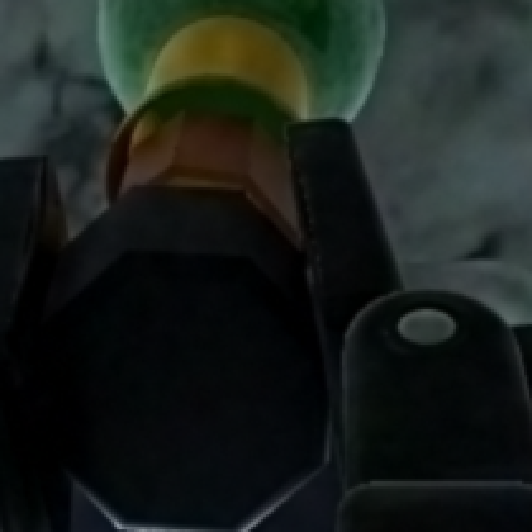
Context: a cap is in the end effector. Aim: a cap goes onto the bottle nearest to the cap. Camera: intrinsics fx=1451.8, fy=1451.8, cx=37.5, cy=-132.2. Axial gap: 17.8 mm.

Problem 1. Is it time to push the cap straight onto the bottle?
Not yet. Tilt the cap's back end 4 degrees left and 6 degrees farther from the camera, pivoting on its leading end. Shift the cap 0.001 m right and 0.003 m farther from the camera. Then guide it straight on.
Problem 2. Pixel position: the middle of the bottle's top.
[201, 254]
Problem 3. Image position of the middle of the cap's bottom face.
[183, 303]
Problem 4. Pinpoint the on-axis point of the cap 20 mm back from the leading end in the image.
[183, 394]
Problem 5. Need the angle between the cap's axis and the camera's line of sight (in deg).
22 degrees
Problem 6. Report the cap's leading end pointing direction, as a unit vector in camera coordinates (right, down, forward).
[0.10, -0.10, 0.99]
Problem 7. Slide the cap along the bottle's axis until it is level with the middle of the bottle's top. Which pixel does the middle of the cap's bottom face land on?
[197, 227]
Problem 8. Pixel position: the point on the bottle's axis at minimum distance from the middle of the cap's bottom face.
[188, 333]
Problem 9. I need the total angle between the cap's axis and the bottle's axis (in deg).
7 degrees
